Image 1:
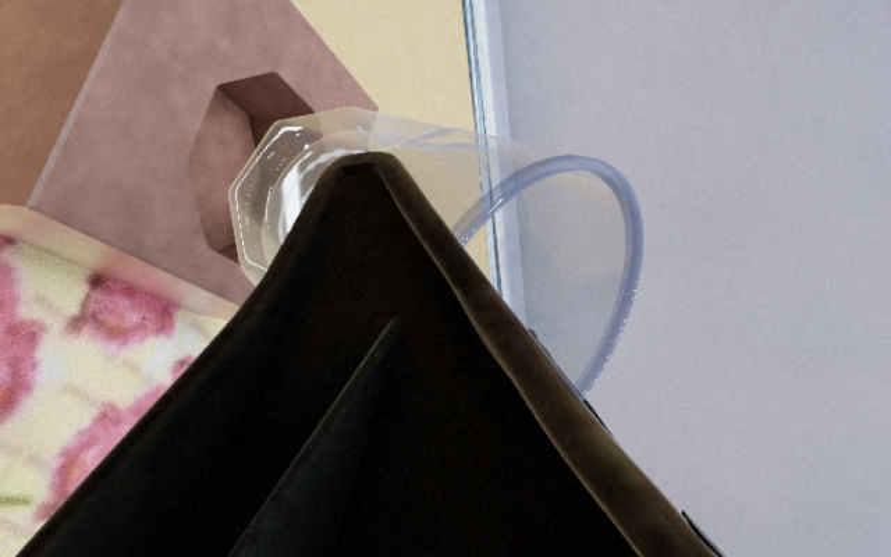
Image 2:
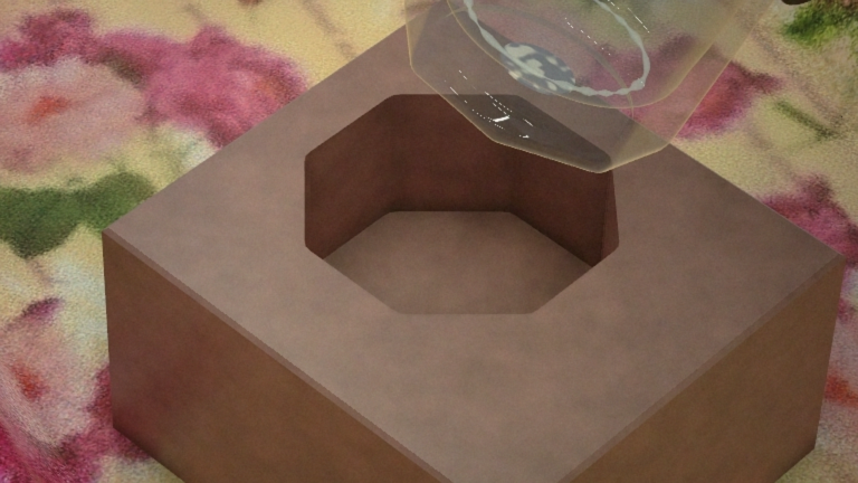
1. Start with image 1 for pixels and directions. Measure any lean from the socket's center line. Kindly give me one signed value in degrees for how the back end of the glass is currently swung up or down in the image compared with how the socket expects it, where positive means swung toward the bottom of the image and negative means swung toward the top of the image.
+15°
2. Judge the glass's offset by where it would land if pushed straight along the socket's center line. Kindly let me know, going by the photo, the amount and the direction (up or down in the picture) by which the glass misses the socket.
Down, 6 mm
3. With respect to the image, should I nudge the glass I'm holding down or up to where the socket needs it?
up
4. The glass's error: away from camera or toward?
Toward the camera.
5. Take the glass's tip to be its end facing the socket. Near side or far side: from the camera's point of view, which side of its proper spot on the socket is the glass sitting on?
Near side
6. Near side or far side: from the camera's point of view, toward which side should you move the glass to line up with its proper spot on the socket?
Far side
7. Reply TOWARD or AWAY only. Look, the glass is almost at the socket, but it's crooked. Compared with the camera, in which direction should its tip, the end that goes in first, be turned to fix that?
TOWARD
